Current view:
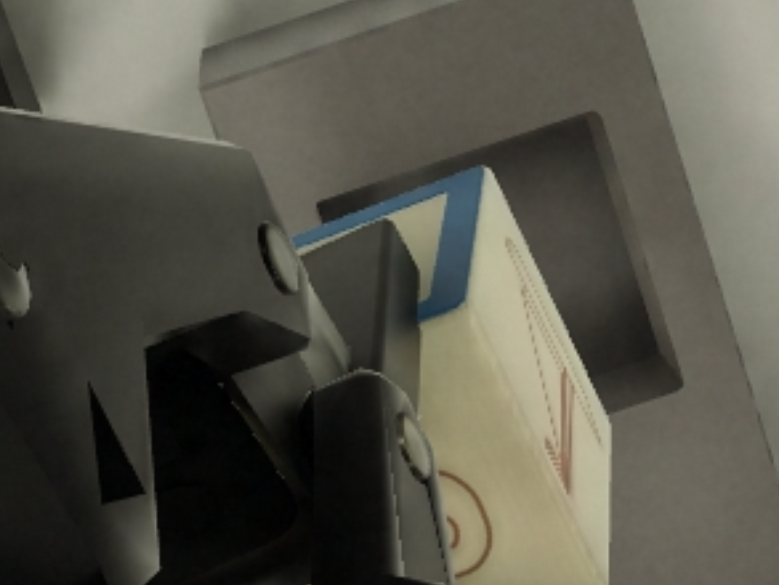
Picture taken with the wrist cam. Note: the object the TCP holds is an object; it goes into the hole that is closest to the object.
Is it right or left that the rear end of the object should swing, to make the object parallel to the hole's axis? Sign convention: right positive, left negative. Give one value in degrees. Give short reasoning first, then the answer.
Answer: Leading end at (409, 347)
10 mm back along its center line: (399, 398)
If it were straight, that would be at (418, 374)
The difference has a component of 18.0 px left
At about 11.03 px/mm, that's 18.0 / 11.03 = 1.6 mm
Its rear end leans asin(1.6 / 10) = 9° that way, so its leading end points right
Final answer: 9

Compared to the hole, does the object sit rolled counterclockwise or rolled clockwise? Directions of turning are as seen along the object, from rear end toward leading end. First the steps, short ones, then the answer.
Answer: Across its leading end, its midline runs from (271, 397) to (552, 295)
Matched to the hole, that would run from (264, 383) to (558, 310)
So it's rolled about 6° counterclockwise
Final answer: Counterclockwise

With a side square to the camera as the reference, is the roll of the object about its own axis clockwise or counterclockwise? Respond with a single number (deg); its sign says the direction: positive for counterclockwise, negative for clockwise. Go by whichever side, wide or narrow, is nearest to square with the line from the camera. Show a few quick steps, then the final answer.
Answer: Across its leading end, its midline runs from (271, 397) to (552, 295)
Square to the camera, that would run from (257, 318) to (561, 376)
So it's rolled about 34° counterclockwise
Final answer: 34

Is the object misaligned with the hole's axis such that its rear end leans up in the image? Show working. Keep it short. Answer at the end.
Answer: Leading end at (409, 347)
10 mm back along its center line: (399, 398)
If it were straight, that would be at (418, 374)
The difference has a component of 24.5 px down in the image
At about 10.73 px/mm, that's 24.5 / 10.73 = 2.3 mm
Its rear end leans asin(2.3 / 10) = 13° that way, so its leading end points up in the image
Final answer: No

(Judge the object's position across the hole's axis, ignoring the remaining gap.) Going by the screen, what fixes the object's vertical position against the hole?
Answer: Bring it lower
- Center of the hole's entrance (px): (501, 297)
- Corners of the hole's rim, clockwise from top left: (312, 203), (598, 108), (686, 388), (406, 482)
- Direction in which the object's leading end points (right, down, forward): [0.10, -0.39, 0.92]

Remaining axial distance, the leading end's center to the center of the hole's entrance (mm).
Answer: Unclear from nearly end-on: roughly 5 to 30 mm. A look from the side would settle it.
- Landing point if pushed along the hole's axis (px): (389, 285)
